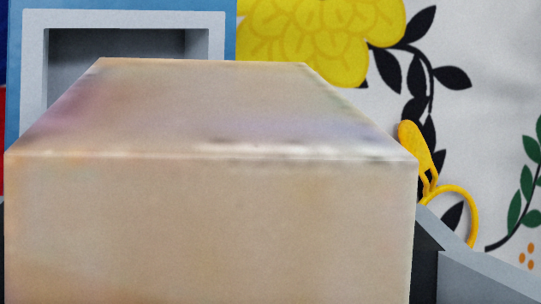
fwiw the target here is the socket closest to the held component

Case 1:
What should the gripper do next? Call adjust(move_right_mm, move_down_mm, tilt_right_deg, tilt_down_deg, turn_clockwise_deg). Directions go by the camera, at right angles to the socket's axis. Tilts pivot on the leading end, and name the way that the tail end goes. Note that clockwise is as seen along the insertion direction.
adjust(-15.6, -5.5, 17, -4, 1)

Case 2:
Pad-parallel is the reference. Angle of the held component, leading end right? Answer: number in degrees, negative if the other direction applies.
0

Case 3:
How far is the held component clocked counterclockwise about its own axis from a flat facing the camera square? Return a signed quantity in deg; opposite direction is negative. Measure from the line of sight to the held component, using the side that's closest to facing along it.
-4

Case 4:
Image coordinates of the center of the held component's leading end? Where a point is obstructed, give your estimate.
(199,159)

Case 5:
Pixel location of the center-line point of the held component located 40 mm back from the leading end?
(203,261)

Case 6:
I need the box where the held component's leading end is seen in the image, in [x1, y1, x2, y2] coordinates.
[96, 56, 305, 256]

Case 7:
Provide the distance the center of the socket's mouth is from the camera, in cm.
15.1 cm

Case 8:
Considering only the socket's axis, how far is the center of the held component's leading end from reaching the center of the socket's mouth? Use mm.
35.1 mm

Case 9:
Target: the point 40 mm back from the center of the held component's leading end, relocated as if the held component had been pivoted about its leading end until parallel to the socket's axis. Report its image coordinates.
(262,241)

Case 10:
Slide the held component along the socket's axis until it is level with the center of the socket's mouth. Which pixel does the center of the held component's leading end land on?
(171,121)
